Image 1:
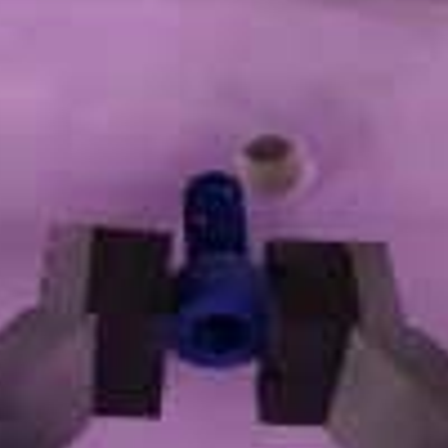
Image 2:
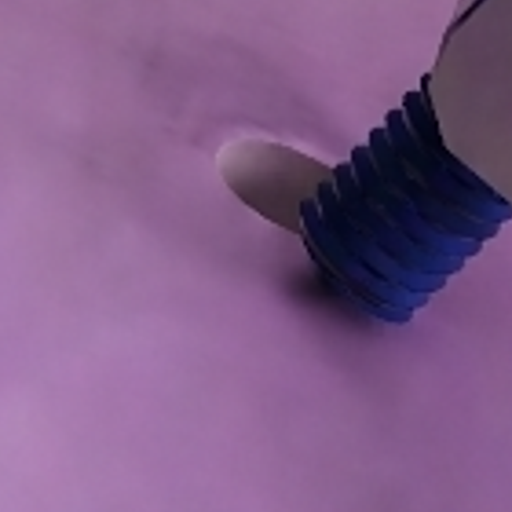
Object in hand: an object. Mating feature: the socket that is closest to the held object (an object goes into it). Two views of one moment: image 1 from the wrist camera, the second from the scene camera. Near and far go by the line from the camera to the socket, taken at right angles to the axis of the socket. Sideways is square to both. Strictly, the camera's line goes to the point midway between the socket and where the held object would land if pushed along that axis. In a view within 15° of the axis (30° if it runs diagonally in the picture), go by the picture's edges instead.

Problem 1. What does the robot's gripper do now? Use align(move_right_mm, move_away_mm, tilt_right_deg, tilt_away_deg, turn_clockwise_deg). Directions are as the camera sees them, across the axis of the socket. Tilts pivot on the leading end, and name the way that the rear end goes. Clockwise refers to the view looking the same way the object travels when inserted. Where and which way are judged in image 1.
align(8.3, -2.6, 0, -16, 0)
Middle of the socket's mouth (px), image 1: (271, 166)
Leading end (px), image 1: (213, 192)
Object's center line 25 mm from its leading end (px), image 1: (217, 319)
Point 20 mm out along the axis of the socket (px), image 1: (281, 223)
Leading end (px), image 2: (352, 264)
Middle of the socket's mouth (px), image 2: (296, 189)
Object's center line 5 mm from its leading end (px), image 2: (418, 198)
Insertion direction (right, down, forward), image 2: [-0.34, 0.74, 0.58]
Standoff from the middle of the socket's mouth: 1.3 mm
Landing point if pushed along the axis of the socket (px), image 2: (340, 285)
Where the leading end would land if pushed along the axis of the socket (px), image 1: (213, 188)
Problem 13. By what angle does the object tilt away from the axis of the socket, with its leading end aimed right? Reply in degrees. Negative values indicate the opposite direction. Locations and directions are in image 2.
-15
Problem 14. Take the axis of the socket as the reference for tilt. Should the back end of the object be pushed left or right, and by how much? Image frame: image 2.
Left, 15°
